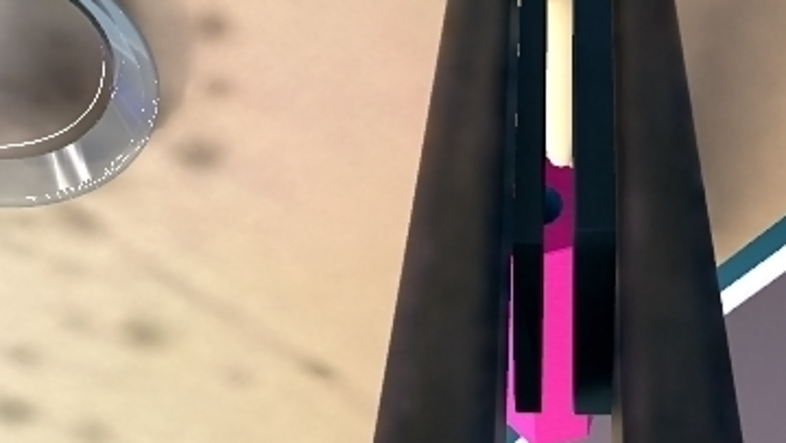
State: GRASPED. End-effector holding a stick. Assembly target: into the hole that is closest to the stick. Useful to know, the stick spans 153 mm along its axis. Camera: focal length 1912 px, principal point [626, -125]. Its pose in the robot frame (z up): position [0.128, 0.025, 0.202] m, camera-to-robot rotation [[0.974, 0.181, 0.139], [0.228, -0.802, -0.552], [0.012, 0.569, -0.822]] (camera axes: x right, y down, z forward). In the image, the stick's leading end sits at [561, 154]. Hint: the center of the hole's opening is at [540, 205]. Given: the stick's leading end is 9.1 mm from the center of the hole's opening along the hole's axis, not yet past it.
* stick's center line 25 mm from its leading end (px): [561, 94]
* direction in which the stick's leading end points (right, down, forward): [-0.03, 0.41, 0.91]
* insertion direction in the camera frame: [-0.01, 0.63, 0.77]
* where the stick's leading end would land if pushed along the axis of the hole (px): [562, 191]
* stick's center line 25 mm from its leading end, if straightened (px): [557, 43]

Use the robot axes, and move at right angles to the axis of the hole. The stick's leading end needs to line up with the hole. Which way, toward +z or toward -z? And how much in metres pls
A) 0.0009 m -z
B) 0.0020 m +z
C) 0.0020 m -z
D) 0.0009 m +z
B

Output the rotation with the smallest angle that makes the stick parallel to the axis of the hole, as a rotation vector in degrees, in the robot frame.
[-15, -4, 1]

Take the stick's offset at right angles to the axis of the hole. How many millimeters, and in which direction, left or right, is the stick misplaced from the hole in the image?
2.9 mm, right

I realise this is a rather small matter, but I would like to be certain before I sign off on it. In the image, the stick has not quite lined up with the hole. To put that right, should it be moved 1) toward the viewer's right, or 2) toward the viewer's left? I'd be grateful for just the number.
2

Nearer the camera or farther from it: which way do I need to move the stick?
Nearer the camera.

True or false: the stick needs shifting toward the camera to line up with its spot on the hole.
True

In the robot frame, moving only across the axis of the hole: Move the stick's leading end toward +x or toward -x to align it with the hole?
-x

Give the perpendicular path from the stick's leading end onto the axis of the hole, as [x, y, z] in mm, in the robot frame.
[-2.6, -1.2, 2.0]

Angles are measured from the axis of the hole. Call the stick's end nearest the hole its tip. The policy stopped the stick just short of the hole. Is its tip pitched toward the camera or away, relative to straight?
Its tip is pitched away from the camera.

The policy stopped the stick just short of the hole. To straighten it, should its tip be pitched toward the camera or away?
Its tip should be pitched toward the camera.
